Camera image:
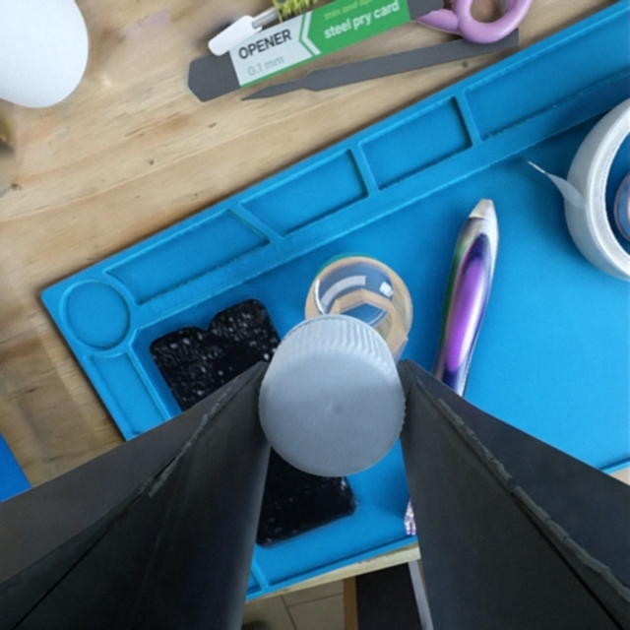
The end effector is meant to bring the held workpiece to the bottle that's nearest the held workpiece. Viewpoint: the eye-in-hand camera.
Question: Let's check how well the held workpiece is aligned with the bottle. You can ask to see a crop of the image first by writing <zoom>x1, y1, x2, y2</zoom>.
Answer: <zoom>230, 250, 480, 500</zoom>
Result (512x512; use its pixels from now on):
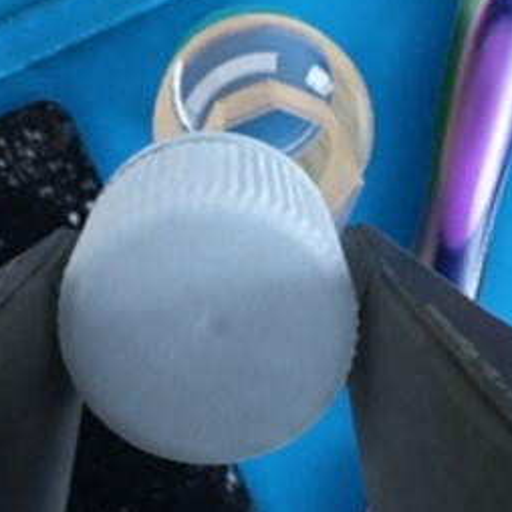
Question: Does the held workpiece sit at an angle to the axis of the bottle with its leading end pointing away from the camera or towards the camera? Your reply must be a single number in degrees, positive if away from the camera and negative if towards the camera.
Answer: -1
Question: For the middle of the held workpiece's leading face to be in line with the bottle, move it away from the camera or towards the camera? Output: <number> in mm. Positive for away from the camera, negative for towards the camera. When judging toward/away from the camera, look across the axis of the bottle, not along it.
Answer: -1.1
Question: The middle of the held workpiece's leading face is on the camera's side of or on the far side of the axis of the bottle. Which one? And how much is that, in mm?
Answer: 1.1 mm to the far side
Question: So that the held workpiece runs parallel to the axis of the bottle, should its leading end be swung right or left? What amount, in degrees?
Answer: 1 degree left
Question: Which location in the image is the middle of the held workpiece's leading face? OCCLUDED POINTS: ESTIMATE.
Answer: (210, 250)
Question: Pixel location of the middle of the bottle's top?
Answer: (277, 183)
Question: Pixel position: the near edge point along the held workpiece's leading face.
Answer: (193, 131)
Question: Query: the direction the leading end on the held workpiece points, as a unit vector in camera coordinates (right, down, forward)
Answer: [0.06, -0.24, 0.97]
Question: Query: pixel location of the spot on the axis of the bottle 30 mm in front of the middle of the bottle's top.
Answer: (296, 252)
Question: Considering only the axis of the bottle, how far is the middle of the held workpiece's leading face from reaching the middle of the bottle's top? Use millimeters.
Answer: 22.9 mm
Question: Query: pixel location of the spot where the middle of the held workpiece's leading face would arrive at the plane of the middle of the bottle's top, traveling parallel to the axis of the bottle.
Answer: (210, 198)
